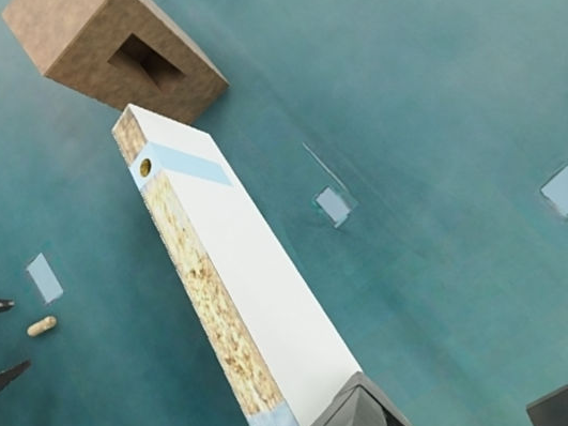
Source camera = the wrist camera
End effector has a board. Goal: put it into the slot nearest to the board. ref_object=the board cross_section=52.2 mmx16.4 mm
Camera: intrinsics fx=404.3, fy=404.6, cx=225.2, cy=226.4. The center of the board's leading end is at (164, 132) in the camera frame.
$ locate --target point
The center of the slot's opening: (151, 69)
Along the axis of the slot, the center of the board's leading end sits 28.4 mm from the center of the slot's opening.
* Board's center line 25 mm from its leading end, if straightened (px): (191, 169)

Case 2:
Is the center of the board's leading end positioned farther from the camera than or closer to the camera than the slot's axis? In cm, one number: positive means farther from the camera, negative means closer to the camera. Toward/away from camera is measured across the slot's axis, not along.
+0.70

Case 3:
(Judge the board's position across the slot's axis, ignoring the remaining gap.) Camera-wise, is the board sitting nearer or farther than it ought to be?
farther
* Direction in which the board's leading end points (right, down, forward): [-0.44, -0.75, 0.49]
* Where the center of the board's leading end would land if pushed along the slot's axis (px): (134, 93)

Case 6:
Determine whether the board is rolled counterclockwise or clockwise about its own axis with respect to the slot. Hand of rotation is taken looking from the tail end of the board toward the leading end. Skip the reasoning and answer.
Counterclockwise

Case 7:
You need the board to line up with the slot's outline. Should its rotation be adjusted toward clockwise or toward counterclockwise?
It should be adjusted toward clockwise.

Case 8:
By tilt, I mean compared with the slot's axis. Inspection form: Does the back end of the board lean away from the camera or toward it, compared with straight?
The back end leans 16° toward the camera.
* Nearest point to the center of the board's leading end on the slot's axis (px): (182, 109)
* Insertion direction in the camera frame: [-0.58, -0.78, 0.24]
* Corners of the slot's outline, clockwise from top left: (132, 32), (187, 75), (165, 98), (106, 62)

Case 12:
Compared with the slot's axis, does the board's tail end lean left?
Yes

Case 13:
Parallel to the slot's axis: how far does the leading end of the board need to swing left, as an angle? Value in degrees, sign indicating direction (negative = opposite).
+5
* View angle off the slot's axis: 54 degrees
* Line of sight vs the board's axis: 45 degrees
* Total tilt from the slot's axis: 17 degrees
